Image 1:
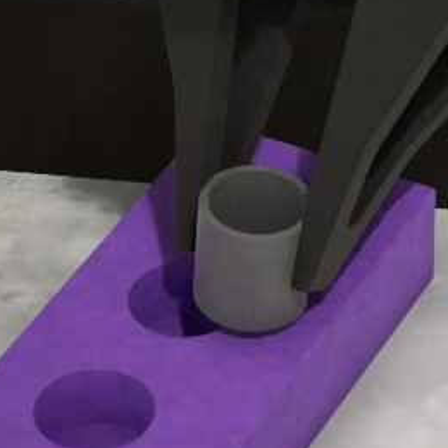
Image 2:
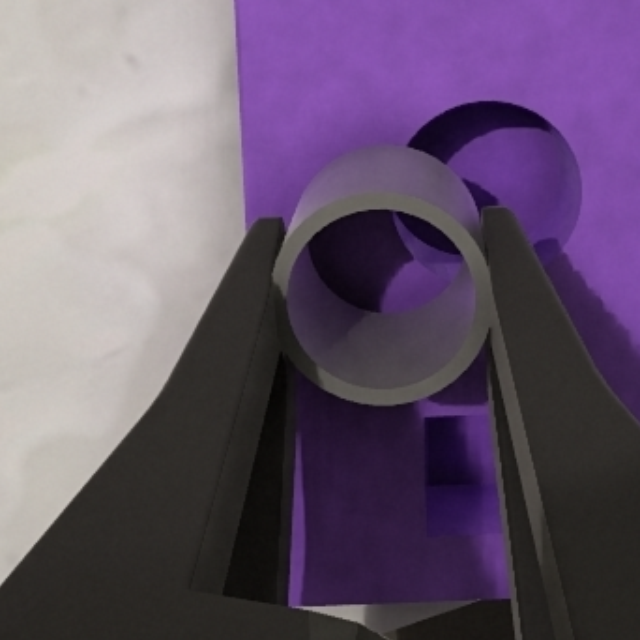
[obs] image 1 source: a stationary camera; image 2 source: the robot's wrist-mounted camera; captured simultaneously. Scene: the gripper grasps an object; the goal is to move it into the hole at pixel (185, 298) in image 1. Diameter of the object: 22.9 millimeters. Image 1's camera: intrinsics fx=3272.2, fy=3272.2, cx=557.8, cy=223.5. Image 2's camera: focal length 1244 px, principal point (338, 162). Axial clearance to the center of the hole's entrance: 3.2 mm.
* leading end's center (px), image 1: (250, 293)
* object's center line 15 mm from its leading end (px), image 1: (254, 236)
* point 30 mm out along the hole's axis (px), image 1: (181, 182)
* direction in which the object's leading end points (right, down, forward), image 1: [-0.12, 0.76, 0.64]
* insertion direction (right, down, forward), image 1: [-0.04, 0.78, 0.63]
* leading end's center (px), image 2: (386, 237)
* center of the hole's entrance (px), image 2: (486, 195)
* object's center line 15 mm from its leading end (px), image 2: (383, 274)
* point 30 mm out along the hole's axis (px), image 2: (526, 263)
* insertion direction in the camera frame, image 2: [-0.02, -0.20, 0.98]
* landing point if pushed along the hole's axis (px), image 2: (385, 230)
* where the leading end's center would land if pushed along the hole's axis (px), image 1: (250, 305)

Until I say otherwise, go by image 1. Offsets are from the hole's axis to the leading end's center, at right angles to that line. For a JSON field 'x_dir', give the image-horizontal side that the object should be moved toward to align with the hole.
left

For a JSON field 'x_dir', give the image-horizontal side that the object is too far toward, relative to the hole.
right

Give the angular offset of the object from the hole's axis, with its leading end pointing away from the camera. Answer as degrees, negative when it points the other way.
1.7

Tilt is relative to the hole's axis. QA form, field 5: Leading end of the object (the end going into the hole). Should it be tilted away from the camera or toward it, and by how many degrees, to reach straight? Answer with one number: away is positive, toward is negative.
-1.7°

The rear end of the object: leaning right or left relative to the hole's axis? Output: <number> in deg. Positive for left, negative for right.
-4.2

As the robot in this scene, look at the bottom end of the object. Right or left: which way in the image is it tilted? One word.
left

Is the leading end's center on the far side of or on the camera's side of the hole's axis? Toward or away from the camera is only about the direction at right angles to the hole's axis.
camera's side

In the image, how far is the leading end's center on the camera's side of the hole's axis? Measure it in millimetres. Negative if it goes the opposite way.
2.7

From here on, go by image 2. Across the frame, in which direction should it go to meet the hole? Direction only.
right

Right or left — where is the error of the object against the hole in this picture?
Left

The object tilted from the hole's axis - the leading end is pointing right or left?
right

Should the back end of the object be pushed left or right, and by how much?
Right, 4.5°
